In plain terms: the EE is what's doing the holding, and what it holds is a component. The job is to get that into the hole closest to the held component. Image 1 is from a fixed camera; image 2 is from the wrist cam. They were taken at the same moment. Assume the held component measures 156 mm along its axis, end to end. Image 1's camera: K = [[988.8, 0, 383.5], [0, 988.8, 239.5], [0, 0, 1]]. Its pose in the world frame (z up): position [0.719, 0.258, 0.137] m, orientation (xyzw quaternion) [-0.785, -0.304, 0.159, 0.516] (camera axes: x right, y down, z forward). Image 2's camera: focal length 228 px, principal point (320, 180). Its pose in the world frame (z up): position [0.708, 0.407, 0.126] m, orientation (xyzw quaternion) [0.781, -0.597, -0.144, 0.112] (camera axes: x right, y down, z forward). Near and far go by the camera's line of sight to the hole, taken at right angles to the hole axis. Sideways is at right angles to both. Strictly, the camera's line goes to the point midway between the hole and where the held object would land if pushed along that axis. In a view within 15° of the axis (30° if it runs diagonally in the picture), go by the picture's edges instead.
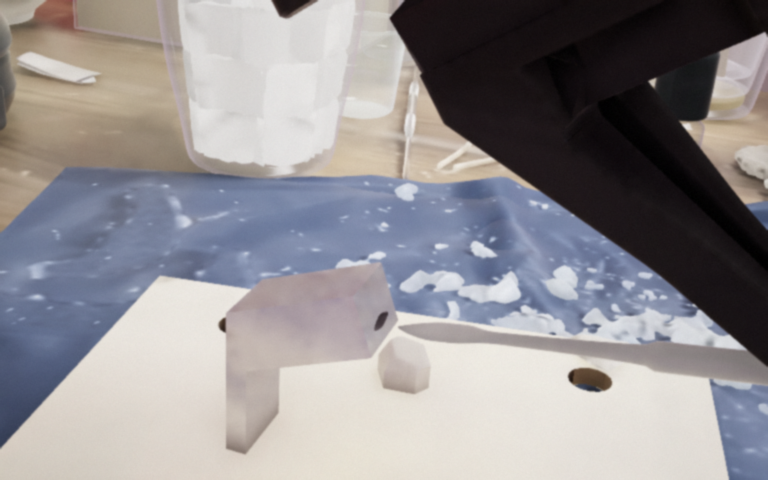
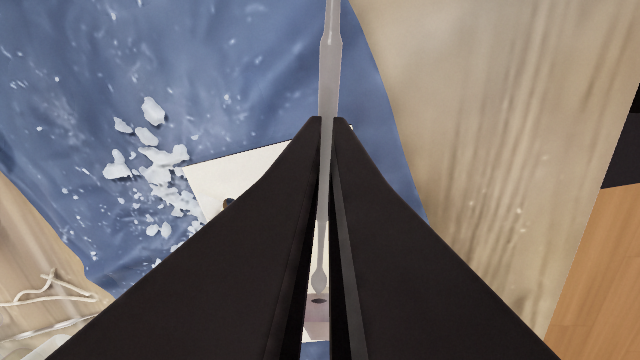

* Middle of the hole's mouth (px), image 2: (318, 301)
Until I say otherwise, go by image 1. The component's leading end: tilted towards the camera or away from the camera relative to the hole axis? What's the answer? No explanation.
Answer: Away
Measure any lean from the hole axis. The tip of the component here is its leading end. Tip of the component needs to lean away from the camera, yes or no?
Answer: No
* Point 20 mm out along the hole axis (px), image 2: (312, 282)
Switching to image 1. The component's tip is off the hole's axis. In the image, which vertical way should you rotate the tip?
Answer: Down
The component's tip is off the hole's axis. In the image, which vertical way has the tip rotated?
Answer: Up
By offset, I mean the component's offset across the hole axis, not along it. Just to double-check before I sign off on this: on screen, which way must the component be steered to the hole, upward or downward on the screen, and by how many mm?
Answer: Upward, 1.6 mm
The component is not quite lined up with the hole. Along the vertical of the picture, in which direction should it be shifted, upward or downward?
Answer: Upward
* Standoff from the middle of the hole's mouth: 3.2 mm
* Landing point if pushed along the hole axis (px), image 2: (319, 297)
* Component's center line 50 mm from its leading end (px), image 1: (654, 358)
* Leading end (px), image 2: (318, 294)
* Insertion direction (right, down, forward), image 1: [-0.91, 0.14, 0.40]
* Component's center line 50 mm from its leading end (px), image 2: (322, 217)
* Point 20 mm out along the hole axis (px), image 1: (477, 308)
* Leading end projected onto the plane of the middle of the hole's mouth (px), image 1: (383, 328)
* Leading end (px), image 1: (398, 327)
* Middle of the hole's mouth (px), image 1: (381, 320)
